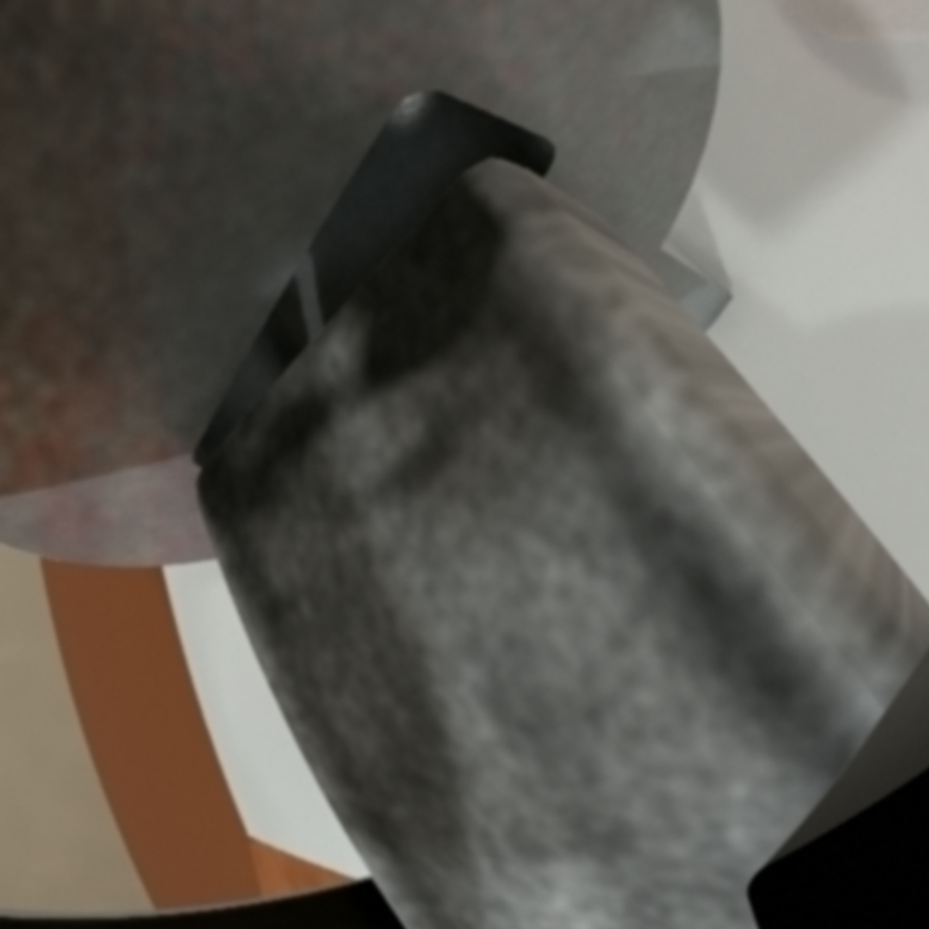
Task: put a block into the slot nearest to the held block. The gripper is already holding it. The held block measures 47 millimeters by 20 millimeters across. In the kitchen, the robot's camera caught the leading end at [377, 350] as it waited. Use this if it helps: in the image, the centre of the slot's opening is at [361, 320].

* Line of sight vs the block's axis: 59 degrees
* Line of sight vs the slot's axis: 56 degrees
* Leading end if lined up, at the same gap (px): [381, 350]
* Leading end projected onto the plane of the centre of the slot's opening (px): [357, 319]
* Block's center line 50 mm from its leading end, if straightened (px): [724, 799]
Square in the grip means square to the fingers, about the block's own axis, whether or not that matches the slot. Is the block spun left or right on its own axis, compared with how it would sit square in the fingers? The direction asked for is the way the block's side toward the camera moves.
Right
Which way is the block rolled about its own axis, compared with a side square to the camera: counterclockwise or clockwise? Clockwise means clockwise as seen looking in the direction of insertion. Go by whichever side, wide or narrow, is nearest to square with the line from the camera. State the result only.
Counterclockwise
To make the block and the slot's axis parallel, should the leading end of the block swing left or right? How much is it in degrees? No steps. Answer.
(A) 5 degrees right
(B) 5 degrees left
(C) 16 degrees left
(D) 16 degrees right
B
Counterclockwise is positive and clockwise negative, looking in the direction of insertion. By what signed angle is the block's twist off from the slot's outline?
-7°
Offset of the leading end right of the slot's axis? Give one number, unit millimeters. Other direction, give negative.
0
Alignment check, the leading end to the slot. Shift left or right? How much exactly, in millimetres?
0 mm
